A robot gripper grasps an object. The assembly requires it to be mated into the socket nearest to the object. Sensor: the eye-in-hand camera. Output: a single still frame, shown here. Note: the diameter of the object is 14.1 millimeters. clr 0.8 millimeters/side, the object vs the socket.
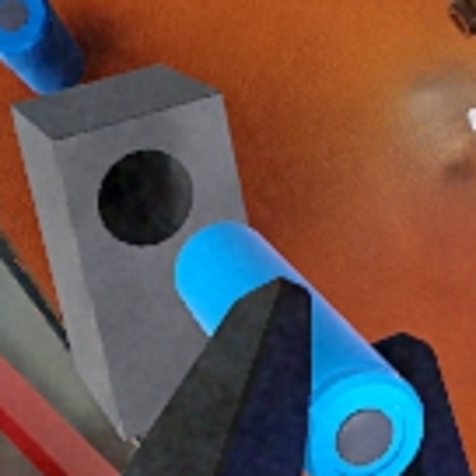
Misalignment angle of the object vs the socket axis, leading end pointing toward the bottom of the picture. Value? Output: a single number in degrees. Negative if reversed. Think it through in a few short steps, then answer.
Leading end at [221, 266]
50 mm back along its center line: [366, 438]
If it were straight, that would be at [393, 408]
The difference has a component of 26.2 px toward the bottom of the picture
At about 8.97 px/mm, that's 26.2 / 8.97 = 2.9 mm
Its tail end leans asin(2.9 / 50) = 3° that way, so its leading end points toward the top of the picture
Answer: -3

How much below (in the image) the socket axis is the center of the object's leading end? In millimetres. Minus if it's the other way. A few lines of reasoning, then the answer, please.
Leading end at [221, 266], socket at [146, 198]
Gap along the axis ≈ 22.5 mm
Pushed straight in, it lands at [170, 225]
Its miss has a component of 29.6 px toward the bottom of the picture
Scale that way ≈ 6.08 px/mm
Offset = 29.6 / 6.08 = 4.9 mm
Answer: +4.9

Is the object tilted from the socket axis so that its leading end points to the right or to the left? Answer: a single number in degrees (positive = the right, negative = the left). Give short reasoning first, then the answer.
Leading end at [221, 266]
50 mm back along its center line: [366, 438]
If it were straight, that would be at [393, 408]
The difference has a component of 26.2 px to the left
At about 8.67 px/mm, that's 26.2 / 8.67 = 3.0 mm
Its tail end leans asin(3.0 / 50) = 3° that way, so its leading end points to the right
Answer: +3
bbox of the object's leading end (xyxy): [173, 219, 267, 313]
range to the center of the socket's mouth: 18.8 cm
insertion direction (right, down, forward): [-0.36, -0.18, 0.91]
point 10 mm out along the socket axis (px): [166, 214]
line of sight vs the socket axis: 23 deg
